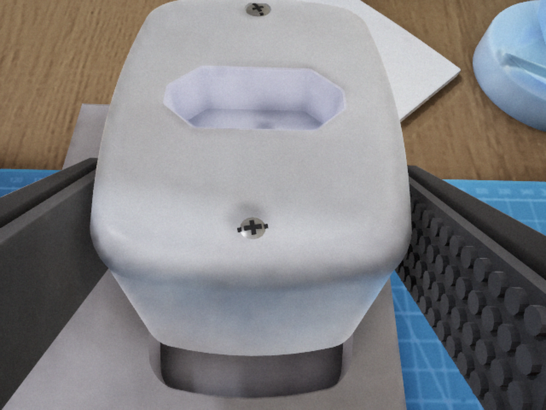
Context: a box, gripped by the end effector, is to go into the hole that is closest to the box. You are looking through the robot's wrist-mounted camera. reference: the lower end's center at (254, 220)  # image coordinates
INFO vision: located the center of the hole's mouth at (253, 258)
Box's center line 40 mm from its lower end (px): (255, 122)
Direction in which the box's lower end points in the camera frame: [-0.04, 0.58, 0.82]
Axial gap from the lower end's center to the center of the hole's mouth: 15 mm
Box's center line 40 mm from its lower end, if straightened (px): (253, 133)
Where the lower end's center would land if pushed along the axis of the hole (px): (254, 242)

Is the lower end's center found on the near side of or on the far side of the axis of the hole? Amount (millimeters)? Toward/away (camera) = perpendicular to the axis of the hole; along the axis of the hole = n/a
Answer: Far side, 5 mm

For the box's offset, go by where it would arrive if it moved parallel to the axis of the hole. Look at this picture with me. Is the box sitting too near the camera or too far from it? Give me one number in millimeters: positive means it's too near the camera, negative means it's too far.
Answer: -5 mm

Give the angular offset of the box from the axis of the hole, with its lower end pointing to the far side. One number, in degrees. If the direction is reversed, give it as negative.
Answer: -5

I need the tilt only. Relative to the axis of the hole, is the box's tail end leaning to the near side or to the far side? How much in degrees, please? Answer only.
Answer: Far side, 5°

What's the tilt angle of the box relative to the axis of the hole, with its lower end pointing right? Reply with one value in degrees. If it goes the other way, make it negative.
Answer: -1
